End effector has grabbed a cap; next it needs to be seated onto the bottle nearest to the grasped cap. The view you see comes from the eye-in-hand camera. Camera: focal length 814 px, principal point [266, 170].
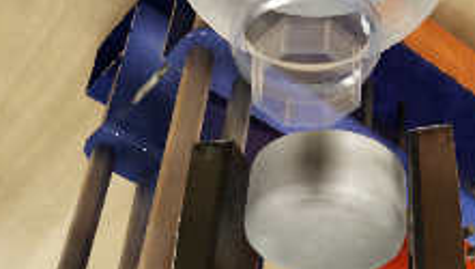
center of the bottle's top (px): [306, 90]
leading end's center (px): [327, 181]
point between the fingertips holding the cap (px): [326, 157]
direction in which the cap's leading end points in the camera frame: [0.10, -0.79, 0.60]
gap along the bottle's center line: 22.4 mm
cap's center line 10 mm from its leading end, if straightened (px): [326, 228]
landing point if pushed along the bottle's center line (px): [329, 89]
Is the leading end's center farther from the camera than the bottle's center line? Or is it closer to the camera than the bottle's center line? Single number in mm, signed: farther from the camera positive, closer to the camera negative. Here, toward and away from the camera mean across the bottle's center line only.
-0.3
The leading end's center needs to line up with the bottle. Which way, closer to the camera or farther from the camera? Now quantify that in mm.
farther, 0.3 mm
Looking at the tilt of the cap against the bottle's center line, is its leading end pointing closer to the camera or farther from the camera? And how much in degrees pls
closer, 4.0°
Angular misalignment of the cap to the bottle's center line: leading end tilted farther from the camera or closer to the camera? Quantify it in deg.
closer, 4.0°
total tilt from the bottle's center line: 4.5°
